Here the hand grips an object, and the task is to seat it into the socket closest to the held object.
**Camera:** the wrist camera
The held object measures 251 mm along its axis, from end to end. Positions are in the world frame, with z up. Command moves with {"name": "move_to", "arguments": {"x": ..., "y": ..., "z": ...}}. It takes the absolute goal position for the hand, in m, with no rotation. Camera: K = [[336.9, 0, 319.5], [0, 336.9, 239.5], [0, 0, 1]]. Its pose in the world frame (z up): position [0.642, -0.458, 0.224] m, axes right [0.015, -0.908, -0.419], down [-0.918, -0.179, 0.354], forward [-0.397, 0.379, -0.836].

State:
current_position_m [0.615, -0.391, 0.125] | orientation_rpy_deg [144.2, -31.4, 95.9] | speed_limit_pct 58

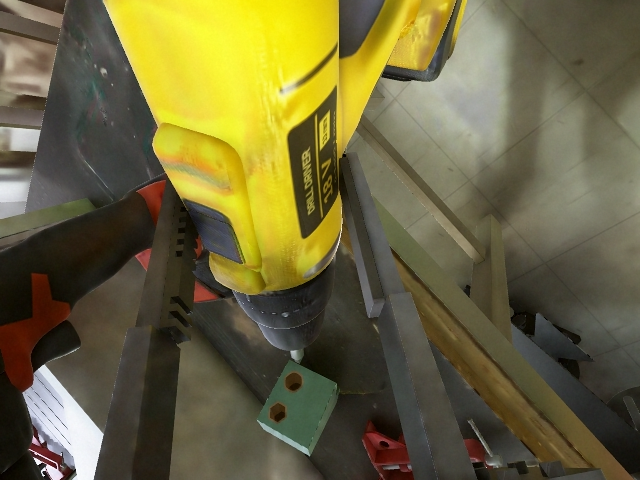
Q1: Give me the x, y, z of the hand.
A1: [0.615, -0.391, 0.125]
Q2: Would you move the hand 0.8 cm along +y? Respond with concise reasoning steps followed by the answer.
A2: Now at [0.615, -0.391, 0.125]
Move by [0.000, 0.008, 0.000]
x: 0.615 + 0.000 = 0.615
y: -0.391 + 0.008 = -0.383
z: 0.125 + 0.000 = 0.125
Answer: {"name": "move_to", "arguments": {"x": 0.615, "y": -0.383, "z": 0.125}}
